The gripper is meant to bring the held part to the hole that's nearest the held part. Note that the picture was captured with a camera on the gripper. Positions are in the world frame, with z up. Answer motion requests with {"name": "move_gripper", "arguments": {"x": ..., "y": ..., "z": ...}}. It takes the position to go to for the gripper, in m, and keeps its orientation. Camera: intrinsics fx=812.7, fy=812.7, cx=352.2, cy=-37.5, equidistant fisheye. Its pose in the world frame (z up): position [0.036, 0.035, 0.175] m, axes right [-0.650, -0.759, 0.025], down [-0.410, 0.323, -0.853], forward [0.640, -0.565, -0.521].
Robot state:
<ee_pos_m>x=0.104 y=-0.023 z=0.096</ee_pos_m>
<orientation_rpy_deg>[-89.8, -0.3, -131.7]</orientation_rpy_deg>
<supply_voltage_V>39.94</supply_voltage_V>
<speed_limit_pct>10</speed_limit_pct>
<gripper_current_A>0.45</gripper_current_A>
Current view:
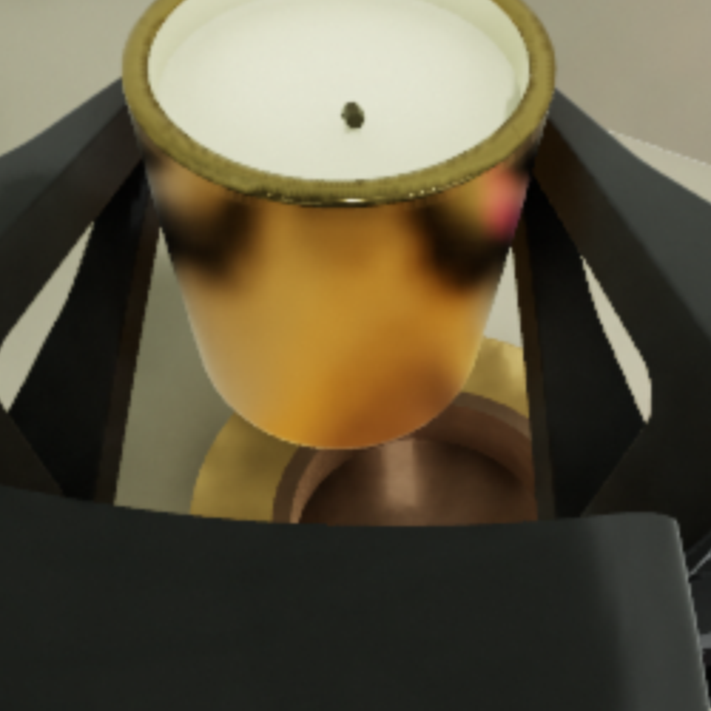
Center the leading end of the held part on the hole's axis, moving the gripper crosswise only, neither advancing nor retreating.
{"name": "move_gripper", "arguments": {"x": 0.074, "y": -0.020, "z": 0.096}}
